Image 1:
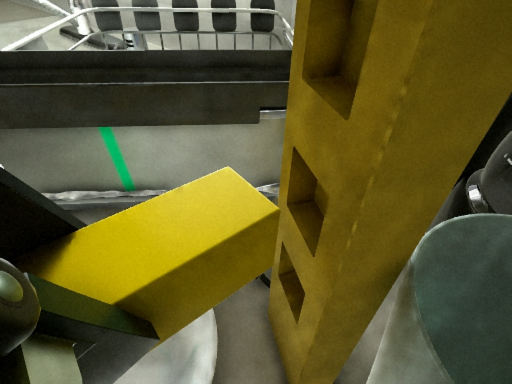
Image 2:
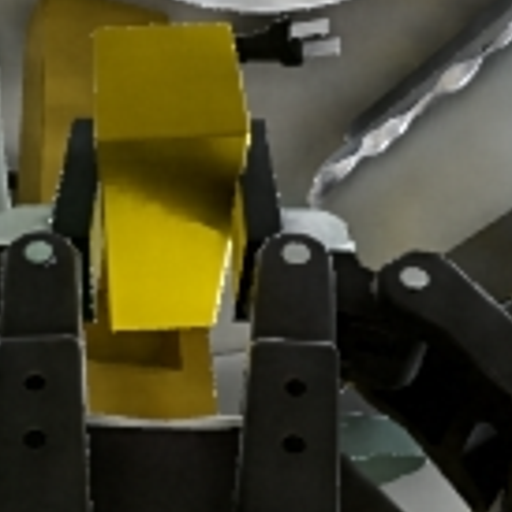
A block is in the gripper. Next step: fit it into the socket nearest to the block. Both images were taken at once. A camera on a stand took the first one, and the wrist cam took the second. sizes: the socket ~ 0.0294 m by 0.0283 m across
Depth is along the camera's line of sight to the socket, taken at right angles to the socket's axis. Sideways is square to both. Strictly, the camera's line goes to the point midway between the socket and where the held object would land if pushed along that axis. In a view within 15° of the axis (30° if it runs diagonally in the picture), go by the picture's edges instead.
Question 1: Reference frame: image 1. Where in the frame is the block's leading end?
[252, 216]
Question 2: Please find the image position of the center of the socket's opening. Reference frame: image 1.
[303, 201]
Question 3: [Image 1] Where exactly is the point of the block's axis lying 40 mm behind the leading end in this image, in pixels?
[138, 279]
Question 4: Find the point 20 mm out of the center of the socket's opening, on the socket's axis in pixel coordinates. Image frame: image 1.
[248, 211]
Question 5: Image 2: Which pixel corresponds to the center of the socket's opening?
[132, 318]
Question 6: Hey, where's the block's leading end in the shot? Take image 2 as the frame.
[159, 282]
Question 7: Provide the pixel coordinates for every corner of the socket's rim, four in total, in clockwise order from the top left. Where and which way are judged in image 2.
[83, 266], [174, 279], [182, 370], [86, 360]
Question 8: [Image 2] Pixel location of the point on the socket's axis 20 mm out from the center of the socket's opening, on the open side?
[162, 287]
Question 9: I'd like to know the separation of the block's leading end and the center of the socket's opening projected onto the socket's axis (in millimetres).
19 mm
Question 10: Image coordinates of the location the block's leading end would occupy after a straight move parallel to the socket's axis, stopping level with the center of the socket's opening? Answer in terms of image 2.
[131, 311]
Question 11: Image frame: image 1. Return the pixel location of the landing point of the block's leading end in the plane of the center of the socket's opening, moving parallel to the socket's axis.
[303, 206]
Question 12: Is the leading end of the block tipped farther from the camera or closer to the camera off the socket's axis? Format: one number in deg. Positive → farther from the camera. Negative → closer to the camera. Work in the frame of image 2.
17
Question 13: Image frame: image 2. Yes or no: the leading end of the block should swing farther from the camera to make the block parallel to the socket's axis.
no
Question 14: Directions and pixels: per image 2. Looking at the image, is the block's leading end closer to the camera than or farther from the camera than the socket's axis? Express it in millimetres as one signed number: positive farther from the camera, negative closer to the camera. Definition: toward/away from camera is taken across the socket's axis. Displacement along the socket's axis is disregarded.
1
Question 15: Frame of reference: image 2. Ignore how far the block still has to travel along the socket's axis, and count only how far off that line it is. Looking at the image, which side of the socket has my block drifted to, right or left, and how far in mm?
Left, 2 mm
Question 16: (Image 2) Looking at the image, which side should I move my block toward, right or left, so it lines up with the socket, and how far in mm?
Right, 2 mm
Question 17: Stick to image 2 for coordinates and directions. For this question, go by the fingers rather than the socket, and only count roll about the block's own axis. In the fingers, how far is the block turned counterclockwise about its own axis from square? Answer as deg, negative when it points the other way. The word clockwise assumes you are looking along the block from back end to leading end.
5
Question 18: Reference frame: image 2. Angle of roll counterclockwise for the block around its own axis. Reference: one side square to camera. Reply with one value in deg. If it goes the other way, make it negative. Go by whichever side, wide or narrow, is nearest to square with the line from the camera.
6
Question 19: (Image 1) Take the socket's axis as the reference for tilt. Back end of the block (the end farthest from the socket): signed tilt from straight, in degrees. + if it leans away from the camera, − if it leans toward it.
-17°
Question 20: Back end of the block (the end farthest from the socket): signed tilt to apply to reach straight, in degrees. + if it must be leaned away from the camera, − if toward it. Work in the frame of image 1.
17°
